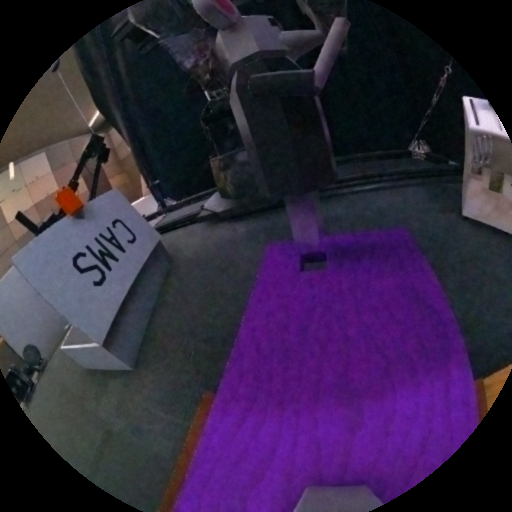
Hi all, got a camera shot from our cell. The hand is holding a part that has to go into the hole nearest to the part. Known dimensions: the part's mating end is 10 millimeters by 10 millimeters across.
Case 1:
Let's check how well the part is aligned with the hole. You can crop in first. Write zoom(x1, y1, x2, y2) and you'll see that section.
zoom(250, 150, 420, 320)
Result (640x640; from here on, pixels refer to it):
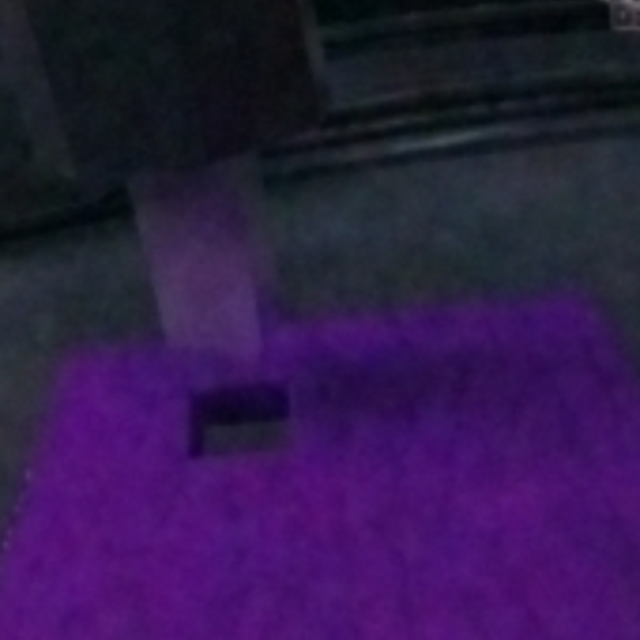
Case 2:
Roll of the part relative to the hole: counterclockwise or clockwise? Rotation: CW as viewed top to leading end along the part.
Clockwise
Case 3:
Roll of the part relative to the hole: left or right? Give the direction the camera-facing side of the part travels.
Left
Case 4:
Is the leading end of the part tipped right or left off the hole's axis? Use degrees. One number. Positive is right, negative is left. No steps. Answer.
-1
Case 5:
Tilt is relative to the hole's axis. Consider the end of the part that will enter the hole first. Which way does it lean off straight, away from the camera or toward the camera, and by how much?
Toward the camera, 4°
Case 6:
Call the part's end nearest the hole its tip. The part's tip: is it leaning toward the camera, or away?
toward
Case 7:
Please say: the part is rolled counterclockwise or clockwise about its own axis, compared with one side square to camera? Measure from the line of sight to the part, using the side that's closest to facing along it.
Clockwise
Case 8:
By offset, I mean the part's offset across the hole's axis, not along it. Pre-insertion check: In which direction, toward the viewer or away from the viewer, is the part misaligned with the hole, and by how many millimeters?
Toward the viewer, 1.5 mm
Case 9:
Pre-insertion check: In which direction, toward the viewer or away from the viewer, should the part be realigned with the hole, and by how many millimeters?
Away from the viewer, 1.5 mm
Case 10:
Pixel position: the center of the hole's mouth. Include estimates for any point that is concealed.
(242,415)
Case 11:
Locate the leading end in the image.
(232,355)
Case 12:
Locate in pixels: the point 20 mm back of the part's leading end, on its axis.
(196,171)
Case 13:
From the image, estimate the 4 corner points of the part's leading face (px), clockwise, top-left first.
(205,336), (277,335), (262,377), (185,376)
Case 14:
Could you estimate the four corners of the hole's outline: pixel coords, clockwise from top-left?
(194,389), (290,379), (295,444), (188,455)
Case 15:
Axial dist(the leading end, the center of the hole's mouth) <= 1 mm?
No
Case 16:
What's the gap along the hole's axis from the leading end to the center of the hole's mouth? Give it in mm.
9.2 mm
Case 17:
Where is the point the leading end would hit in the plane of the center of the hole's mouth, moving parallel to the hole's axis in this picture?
(244,423)
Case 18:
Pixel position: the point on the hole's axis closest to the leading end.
(229,348)
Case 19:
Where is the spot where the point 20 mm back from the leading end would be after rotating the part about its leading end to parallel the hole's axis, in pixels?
(194,176)
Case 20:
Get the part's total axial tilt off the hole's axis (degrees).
4 degrees
